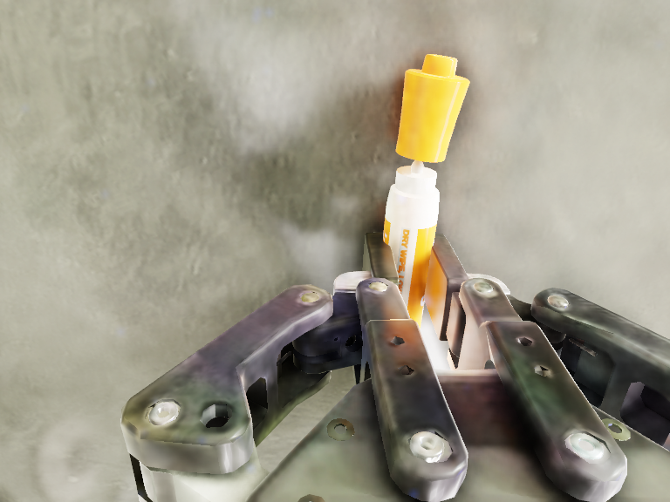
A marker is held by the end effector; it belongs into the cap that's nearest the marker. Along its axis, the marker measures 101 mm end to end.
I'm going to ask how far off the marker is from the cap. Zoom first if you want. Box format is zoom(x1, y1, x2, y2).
zoom(300, 130, 470, 300)
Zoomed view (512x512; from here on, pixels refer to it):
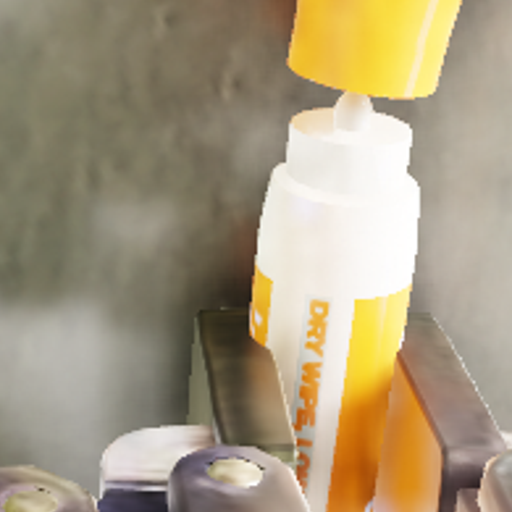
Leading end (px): (355, 90)
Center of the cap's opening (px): (361, 75)
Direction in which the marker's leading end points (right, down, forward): [0.04, -0.88, -0.47]
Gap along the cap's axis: 0.16 cm
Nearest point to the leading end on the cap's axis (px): (357, 89)
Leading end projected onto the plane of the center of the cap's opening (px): (359, 75)
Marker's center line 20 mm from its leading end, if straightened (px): (316, 266)
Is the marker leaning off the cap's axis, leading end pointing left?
Yes
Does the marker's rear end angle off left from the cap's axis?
No
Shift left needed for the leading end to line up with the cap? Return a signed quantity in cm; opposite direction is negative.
-0.02
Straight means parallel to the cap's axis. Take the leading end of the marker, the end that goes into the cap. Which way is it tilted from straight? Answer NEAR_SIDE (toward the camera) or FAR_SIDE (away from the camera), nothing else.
NEAR_SIDE
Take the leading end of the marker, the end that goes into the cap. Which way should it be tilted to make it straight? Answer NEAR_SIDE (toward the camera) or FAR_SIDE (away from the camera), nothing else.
FAR_SIDE
